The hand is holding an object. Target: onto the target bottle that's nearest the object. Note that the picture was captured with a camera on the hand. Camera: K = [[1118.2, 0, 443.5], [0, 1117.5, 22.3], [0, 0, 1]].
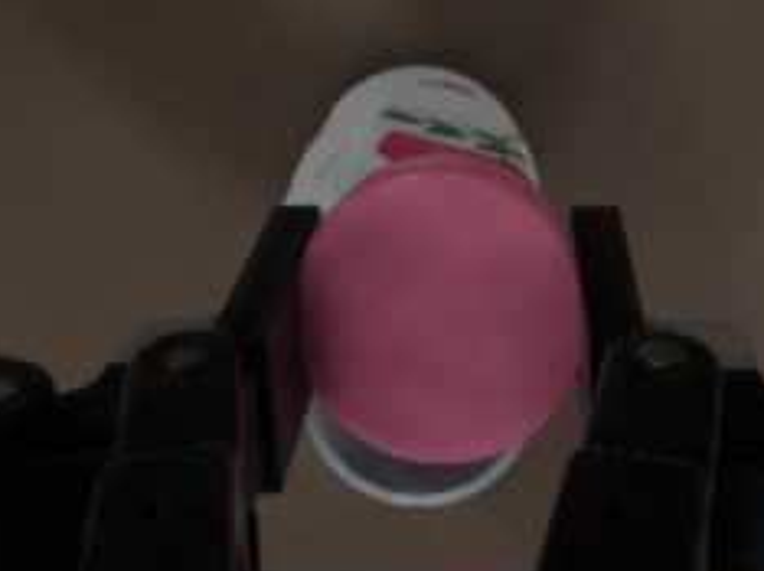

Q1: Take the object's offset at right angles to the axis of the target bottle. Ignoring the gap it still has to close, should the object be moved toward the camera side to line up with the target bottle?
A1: No
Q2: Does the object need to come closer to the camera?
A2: No.
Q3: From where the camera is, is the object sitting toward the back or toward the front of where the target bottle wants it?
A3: front
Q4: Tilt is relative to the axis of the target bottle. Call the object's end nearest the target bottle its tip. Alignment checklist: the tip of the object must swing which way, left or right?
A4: left
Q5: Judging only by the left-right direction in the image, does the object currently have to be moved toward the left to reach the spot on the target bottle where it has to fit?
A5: Yes
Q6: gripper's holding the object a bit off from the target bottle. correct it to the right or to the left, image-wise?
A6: to the left
